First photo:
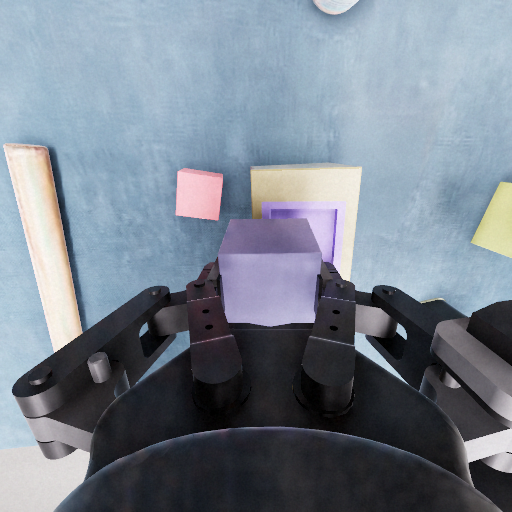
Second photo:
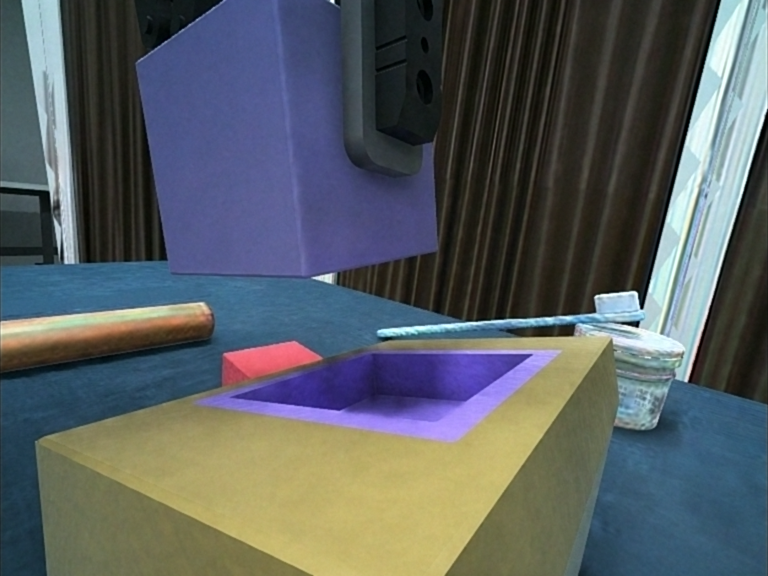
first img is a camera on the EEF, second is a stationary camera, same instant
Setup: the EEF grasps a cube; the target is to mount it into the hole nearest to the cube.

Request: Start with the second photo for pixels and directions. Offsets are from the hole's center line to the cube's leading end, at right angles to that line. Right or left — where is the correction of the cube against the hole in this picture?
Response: Right

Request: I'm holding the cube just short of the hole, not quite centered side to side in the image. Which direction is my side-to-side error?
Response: Leftward.

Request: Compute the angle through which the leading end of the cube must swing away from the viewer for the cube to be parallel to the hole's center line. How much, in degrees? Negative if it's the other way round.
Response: -10

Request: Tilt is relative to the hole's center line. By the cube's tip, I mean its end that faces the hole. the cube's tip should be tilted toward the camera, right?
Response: yes

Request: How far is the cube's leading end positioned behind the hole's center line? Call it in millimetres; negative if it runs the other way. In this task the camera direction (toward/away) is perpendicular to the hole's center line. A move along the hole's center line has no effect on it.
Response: 15

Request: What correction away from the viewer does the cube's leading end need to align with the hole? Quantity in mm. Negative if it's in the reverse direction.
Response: -15

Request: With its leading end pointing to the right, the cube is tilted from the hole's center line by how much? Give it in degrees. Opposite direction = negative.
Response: -1

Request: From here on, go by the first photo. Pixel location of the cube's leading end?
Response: (268,252)

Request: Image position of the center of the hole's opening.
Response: (301,241)

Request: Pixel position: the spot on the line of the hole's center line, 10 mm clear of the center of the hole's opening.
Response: (301,245)

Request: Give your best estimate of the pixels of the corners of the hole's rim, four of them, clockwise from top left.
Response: (268,209), (337,208), (332,272), (269,269)

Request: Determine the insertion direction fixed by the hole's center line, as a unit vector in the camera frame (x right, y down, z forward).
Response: [0.17, -0.35, 0.92]

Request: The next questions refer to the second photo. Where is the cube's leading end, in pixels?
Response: (310,262)

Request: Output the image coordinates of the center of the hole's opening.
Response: (390,374)

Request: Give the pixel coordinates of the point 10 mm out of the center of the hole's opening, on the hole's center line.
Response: (386,331)

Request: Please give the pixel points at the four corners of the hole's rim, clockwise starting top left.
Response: (228,397), (371,353), (534,354), (435,422)

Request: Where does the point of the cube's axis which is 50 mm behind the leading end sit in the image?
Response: (289,60)

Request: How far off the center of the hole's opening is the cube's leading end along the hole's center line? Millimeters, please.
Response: 29 mm

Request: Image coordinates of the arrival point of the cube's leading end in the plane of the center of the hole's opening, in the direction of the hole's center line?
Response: (322,371)

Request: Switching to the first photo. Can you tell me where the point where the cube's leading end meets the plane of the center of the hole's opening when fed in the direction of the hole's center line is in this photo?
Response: (273,240)

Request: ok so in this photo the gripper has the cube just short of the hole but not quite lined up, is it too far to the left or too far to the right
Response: too far to the left

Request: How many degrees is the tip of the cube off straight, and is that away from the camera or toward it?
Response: 6°, toward the camera

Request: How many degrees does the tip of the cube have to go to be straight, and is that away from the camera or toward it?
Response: 6°, away from the camera
